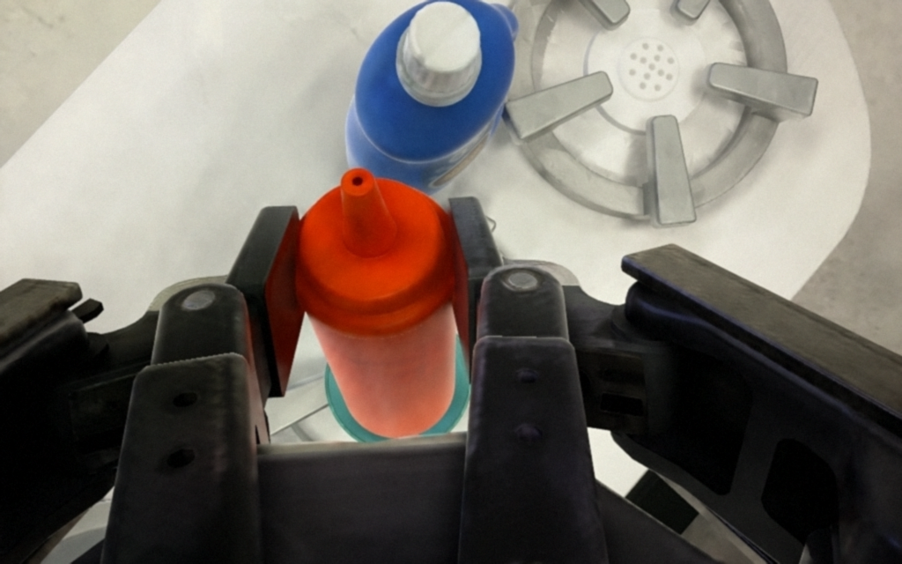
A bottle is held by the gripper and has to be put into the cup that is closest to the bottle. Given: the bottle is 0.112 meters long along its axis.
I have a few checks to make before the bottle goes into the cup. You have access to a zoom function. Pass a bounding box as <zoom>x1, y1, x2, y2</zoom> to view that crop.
<zoom>150, 74, 640, 564</zoom>
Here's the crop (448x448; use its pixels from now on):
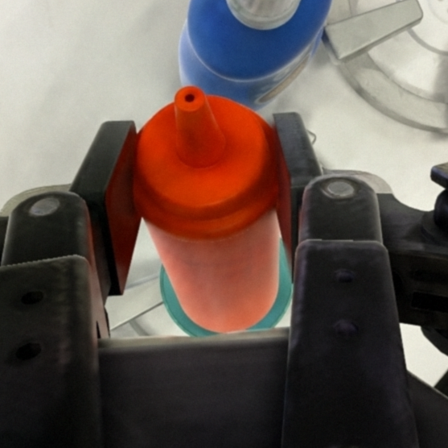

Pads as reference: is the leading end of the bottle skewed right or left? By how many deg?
2° right

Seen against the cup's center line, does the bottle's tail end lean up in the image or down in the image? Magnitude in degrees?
26° up

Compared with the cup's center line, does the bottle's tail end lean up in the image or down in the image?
Up

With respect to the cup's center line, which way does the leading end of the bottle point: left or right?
Right

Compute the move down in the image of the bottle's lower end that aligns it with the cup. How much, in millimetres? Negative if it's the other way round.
0.4

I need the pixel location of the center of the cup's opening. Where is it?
(228, 279)

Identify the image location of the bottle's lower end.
(227, 283)

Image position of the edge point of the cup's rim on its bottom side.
(228, 343)

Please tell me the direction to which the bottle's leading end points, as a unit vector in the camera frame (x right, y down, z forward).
[-0.01, 0.44, 0.90]

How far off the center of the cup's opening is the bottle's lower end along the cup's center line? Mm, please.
Can't tell exactly from nearly end-on: roughly 0 to 22 mm. A look from the side would help.

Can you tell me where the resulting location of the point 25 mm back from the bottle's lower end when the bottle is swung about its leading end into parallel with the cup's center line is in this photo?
(229, 295)

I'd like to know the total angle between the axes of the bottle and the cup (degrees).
27
